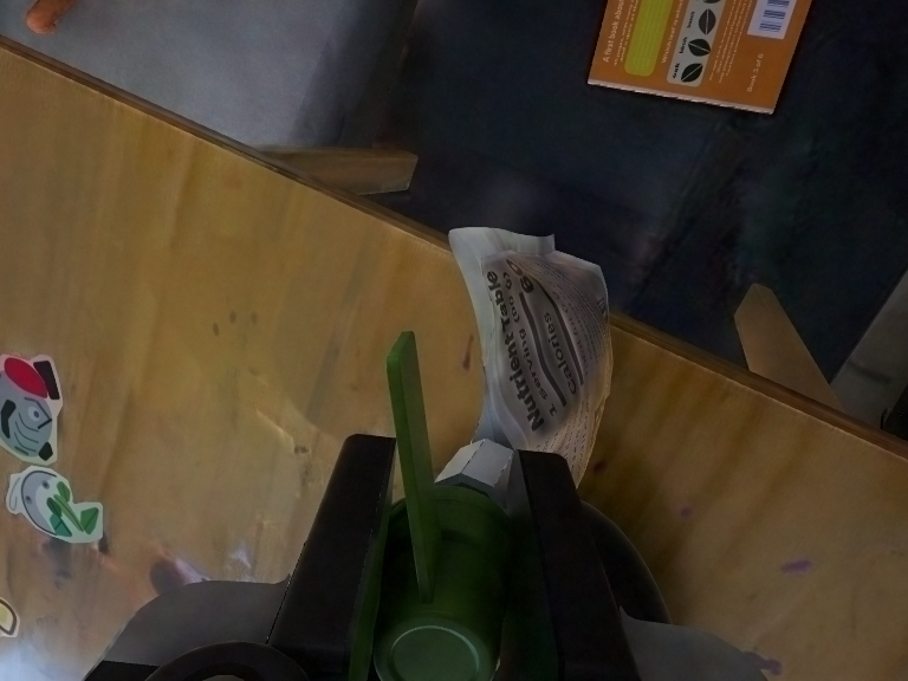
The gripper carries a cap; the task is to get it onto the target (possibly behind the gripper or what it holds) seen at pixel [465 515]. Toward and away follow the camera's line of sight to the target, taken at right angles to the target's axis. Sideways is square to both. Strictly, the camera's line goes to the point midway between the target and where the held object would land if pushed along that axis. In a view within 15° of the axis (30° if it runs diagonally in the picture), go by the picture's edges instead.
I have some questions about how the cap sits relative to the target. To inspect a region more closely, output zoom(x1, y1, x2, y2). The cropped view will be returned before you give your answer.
zoom(260, 390, 550, 680)
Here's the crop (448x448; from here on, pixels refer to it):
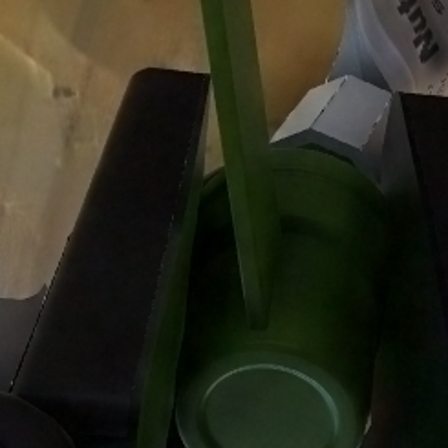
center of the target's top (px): (317, 193)
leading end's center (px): (294, 237)
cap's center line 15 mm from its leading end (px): (273, 366)
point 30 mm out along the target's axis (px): (168, 443)
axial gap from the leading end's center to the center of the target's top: 4.2 mm
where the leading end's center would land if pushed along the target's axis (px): (309, 212)
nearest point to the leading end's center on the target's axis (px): (303, 218)
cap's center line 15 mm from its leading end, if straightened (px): (226, 351)

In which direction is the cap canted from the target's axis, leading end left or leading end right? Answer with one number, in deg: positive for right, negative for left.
-13.0

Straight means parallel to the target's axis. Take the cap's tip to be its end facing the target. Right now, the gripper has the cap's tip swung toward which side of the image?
Left

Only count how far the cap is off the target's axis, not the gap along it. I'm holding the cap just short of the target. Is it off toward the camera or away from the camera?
It's off away from the camera.

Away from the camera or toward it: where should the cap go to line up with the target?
Toward it
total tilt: 13.5°
